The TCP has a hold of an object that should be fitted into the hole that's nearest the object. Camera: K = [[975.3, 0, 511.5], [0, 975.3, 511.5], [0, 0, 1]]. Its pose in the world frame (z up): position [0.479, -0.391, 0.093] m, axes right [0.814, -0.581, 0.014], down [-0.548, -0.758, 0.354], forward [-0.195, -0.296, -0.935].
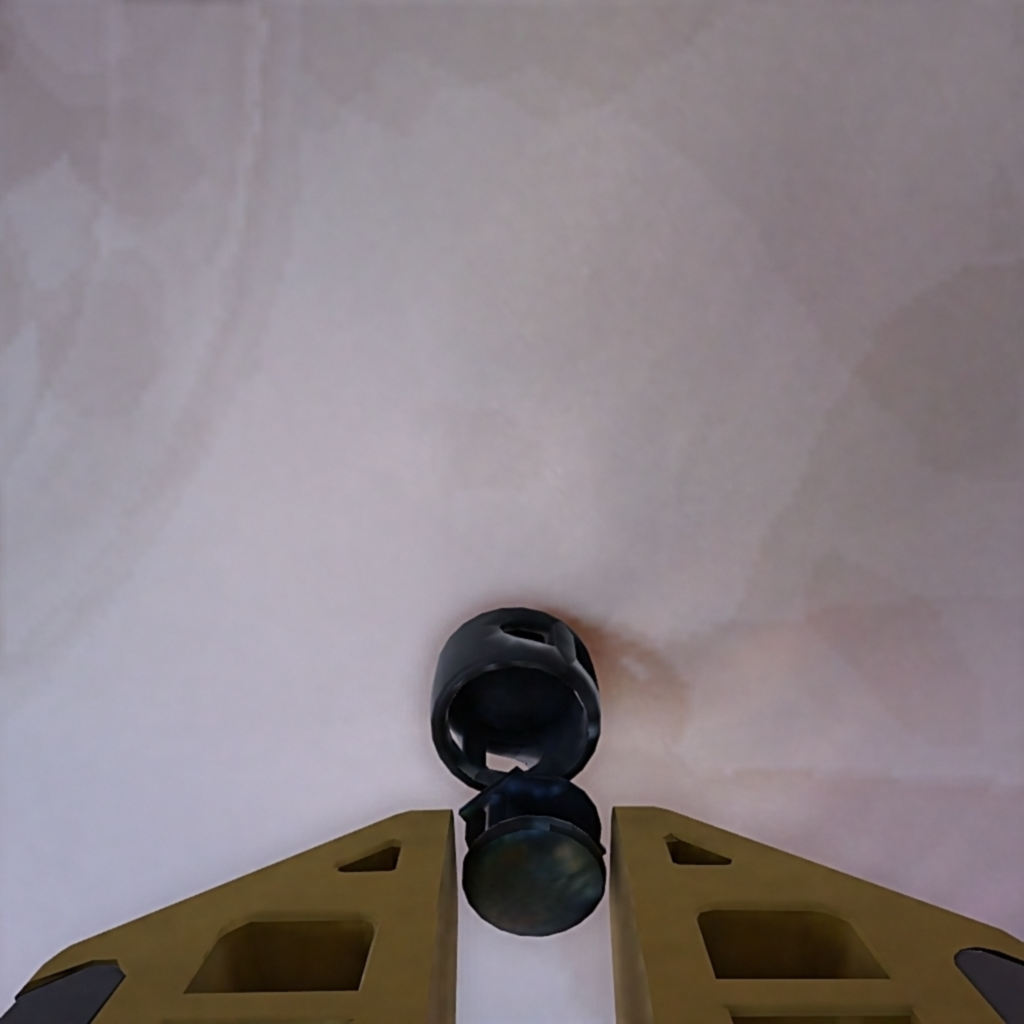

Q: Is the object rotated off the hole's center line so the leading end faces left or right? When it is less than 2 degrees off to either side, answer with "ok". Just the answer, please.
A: ok
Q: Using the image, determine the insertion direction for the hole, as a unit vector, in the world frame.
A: [0.00, 0.00, -1.00]
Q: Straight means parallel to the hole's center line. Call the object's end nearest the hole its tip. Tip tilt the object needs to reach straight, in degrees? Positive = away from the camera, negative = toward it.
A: +2°
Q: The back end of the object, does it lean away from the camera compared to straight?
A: Yes
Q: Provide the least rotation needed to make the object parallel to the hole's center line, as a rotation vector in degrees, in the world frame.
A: [-1, 2, 0]
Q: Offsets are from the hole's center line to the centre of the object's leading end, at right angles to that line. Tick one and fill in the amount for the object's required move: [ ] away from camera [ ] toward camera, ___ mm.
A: Toward camera, 10.5 mm
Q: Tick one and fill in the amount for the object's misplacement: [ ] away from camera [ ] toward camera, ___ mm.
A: Away from camera, 10.5 mm
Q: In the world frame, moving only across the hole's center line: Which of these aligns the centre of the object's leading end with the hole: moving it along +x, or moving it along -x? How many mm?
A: 4.7 mm +x
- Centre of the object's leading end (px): (532, 826)
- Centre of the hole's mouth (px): (516, 730)
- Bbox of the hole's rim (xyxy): [445, 668, 586, 789]
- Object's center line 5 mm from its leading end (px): (533, 863)
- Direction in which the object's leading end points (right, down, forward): [0.00, -0.38, 0.93]
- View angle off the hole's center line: 33 degrees
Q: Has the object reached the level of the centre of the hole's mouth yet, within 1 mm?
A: Yes
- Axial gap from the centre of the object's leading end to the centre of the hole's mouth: 0.8 mm
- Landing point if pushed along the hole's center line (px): (532, 821)
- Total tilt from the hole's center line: 2 degrees
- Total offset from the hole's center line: 10.6 mm
